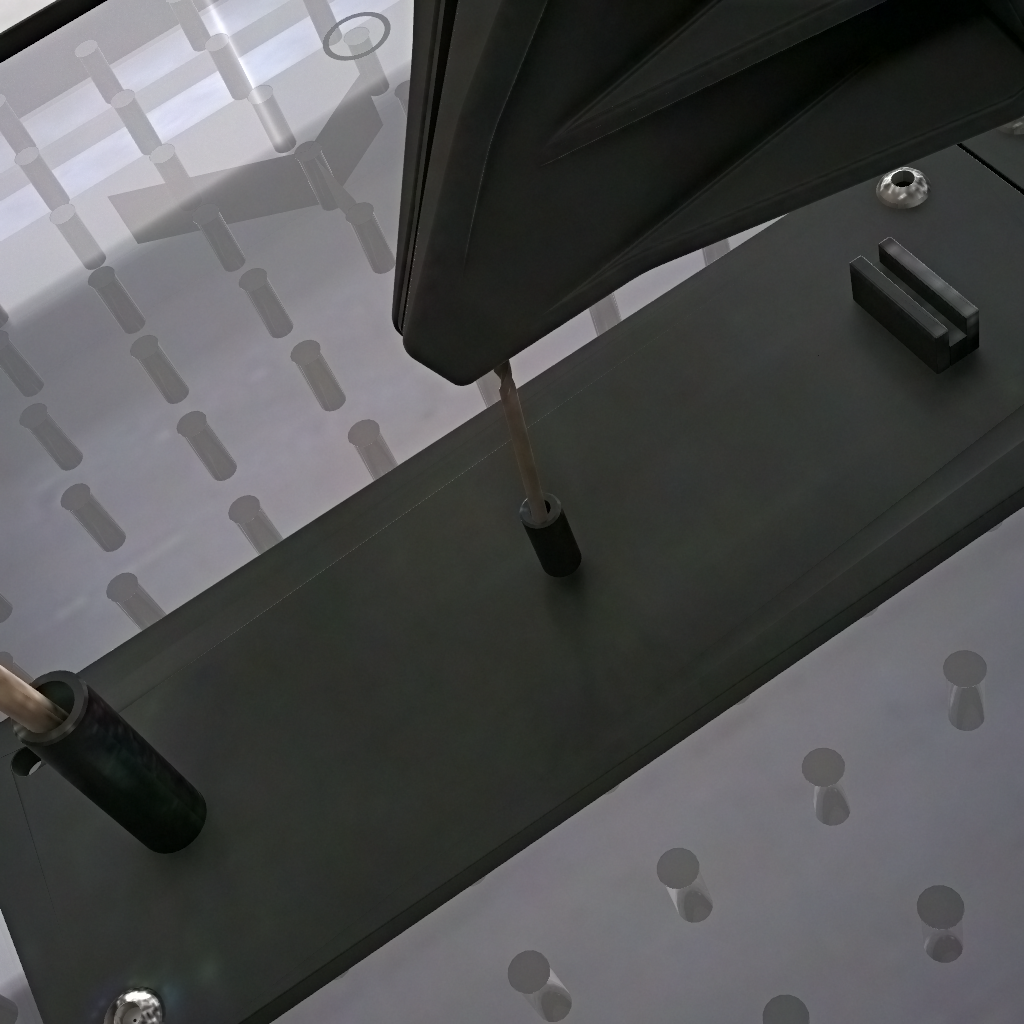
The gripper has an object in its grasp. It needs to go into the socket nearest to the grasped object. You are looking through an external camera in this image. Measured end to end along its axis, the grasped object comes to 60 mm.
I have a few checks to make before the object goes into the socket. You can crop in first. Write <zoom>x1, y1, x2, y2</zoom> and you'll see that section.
<zoom>420, 400, 590, 570</zoom>
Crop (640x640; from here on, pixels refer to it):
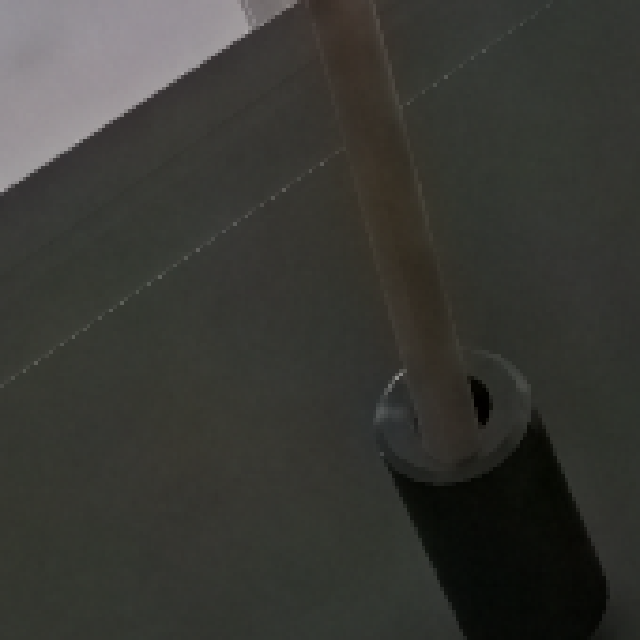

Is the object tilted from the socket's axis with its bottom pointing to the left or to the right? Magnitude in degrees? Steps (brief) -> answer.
Bottom at [453, 441]
20 mm back along its center line: [375, 136]
If it were straight, that would be at [323, 143]
The difference has a component of 50.6 px to the right
At about 27.43 px/mm, that's 50.6 / 27.43 = 1.8 mm
Its upper end leans asin(1.8 / 20) = 5° that way, so its bottom points to the left
Answer: Left, 5 degrees

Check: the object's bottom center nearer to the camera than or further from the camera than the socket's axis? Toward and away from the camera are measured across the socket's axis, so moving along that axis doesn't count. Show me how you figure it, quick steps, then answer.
Bottom at [453, 441], socket at [450, 409]
Gap along the axis ≈ 0.8 mm
Pushed straight in, it lands at [457, 452]
Its miss has a component of 41.8 px nearer to the camera
Scale that way ≈ 20.37 px/mm
Offset = 41.8 / 20.37 = 2.1 mm
Answer: Nearer
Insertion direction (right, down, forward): [0.25, 0.55, 0.80]
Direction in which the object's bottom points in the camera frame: [0.16, 0.56, 0.81]
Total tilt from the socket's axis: 6 degrees
